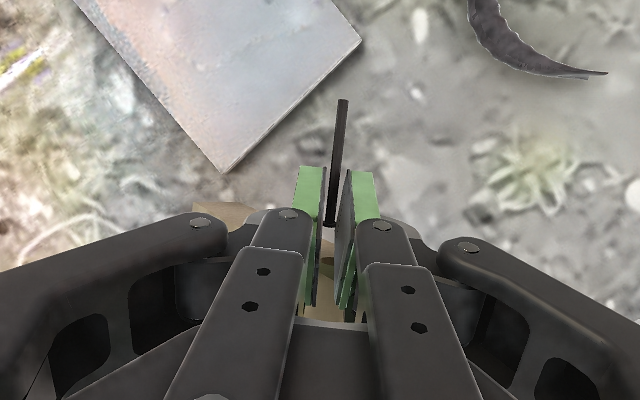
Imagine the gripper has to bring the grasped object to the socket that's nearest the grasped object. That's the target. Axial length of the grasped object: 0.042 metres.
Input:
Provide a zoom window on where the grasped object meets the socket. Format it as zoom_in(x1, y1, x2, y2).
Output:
zoom_in(210, 120, 400, 310)
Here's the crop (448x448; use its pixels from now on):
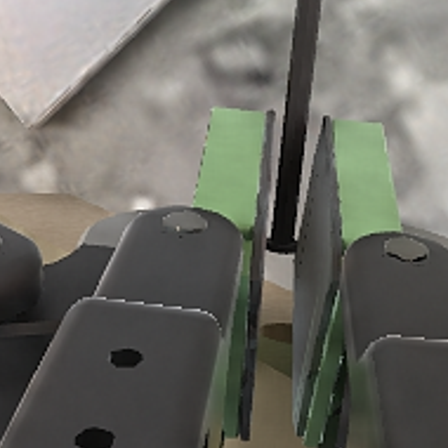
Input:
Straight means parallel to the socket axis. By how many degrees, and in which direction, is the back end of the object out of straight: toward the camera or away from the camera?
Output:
5°, toward the camera
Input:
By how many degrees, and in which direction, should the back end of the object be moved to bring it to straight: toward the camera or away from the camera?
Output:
5°, away from the camera
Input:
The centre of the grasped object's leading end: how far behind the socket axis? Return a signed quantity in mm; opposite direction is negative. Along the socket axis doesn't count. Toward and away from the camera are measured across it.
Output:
0
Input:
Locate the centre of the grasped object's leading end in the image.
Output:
x=281, y=249
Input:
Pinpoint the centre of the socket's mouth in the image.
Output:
x=293, y=333
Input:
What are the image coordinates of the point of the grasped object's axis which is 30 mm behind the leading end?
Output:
x=304, y=40
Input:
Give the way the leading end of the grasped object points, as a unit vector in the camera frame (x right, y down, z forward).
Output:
[-0.10, 0.97, 0.21]
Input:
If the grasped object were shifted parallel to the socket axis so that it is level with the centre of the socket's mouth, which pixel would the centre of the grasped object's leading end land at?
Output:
x=271, y=331
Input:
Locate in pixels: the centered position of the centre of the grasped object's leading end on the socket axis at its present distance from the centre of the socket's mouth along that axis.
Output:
x=302, y=251
